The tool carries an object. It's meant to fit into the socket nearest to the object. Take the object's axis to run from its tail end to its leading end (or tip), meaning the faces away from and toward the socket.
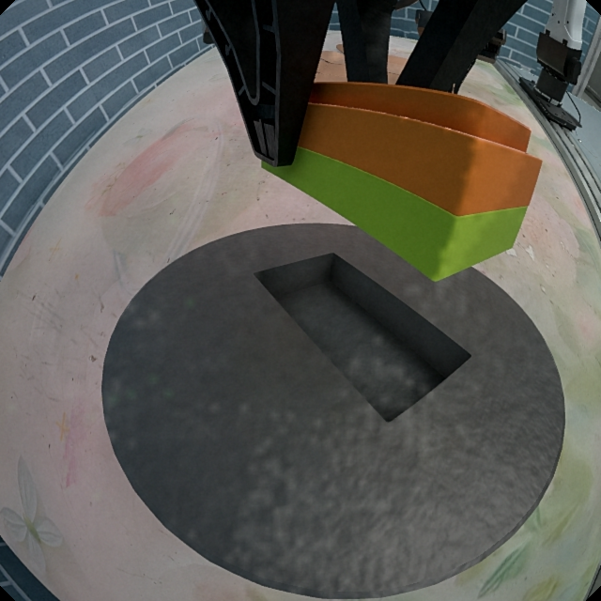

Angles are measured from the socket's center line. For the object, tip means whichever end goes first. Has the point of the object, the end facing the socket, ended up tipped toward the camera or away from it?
Away from it

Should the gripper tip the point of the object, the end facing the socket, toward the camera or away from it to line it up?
Toward the camera

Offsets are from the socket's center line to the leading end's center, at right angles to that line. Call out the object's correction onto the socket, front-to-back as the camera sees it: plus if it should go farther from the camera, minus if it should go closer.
+1.8 mm

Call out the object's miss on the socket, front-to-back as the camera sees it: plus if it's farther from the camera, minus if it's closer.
-1.8 mm

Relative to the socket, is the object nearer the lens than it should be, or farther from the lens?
Nearer
